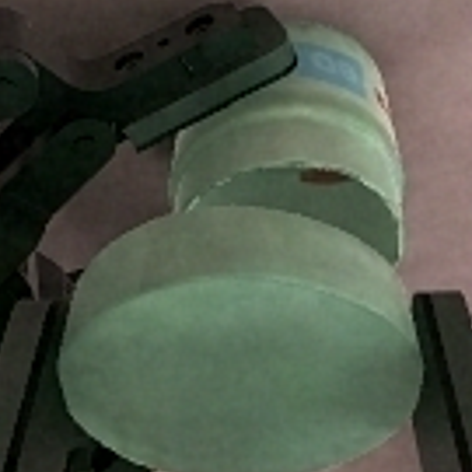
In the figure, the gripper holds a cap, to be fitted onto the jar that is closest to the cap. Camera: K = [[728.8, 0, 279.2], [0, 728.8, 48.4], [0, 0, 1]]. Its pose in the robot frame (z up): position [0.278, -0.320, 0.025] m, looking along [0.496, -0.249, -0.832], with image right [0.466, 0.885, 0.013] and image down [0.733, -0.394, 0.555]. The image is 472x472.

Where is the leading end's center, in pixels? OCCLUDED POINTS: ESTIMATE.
x=241, y=318
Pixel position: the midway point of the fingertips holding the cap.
x=242, y=348
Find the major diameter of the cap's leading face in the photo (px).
334 px
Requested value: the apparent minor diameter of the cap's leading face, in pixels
209 px
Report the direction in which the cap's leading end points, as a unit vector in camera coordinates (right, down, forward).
[-0.02, -0.56, 0.83]
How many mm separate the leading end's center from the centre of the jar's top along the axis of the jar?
22 mm
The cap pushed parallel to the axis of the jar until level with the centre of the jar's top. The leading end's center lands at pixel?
x=244, y=219
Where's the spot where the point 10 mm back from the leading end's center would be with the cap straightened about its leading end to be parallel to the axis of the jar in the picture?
x=239, y=374
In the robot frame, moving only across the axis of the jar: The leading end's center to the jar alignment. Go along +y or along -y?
+y
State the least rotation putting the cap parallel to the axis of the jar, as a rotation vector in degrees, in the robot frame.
[0, -1, 0]
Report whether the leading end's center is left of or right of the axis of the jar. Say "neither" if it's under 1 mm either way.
Left
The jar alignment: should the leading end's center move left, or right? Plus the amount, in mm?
Right, 8 mm
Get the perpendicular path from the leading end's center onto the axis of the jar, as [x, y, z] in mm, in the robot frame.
[10.7, 3.3, 0.0]
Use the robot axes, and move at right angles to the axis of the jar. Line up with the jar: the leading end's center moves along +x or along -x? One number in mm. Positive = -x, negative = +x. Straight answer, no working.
-11
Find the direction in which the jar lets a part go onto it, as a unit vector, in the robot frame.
[0.00, 0.00, -1.00]
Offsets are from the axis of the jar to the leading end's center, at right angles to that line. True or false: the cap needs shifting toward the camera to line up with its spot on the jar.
False
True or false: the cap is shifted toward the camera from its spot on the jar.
True
